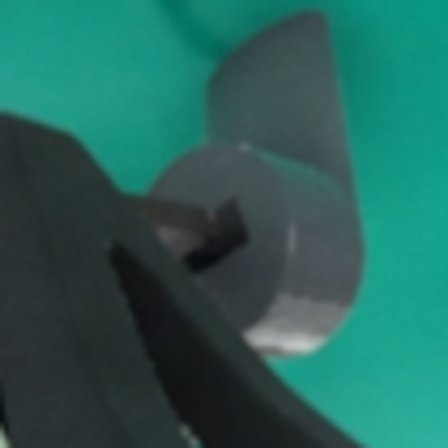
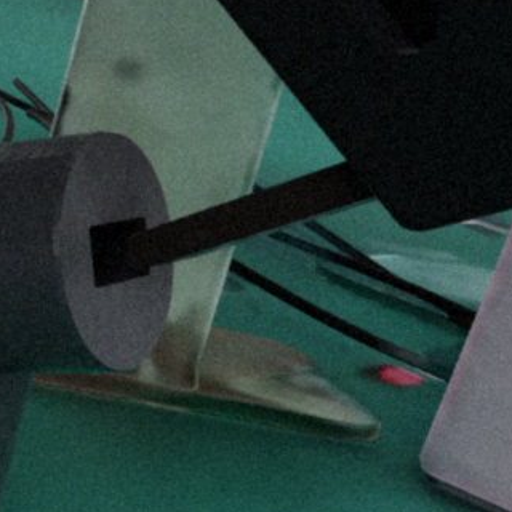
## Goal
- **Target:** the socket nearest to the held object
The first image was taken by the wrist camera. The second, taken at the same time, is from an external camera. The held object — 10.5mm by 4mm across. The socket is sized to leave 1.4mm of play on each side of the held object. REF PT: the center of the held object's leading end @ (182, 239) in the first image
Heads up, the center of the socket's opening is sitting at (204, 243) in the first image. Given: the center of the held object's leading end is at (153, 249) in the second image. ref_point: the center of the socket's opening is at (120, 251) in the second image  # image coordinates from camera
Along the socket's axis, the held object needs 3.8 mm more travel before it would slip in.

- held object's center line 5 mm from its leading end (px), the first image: (163, 237)
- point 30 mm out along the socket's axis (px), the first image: (27, 197)
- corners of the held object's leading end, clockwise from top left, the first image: (142, 244), (210, 206), (222, 234), (154, 271)
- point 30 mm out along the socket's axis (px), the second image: (387, 234)
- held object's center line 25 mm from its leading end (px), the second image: (347, 186)
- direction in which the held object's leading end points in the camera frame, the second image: [-0.69, 0.22, 0.68]
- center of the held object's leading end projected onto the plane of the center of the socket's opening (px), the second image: (122, 251)
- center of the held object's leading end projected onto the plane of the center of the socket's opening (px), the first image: (201, 244)

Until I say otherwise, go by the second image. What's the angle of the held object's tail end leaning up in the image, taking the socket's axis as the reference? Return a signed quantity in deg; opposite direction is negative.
11

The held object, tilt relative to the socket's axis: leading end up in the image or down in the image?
down

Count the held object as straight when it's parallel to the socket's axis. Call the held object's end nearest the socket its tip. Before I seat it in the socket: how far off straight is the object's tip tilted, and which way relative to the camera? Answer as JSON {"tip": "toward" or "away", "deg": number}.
{"tip": "away", "deg": 12}

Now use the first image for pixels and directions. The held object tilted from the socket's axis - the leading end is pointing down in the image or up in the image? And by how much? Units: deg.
up, 3°

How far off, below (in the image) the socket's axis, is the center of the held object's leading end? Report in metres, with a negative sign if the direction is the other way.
0.000

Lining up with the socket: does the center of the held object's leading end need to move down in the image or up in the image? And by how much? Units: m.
0.000 m
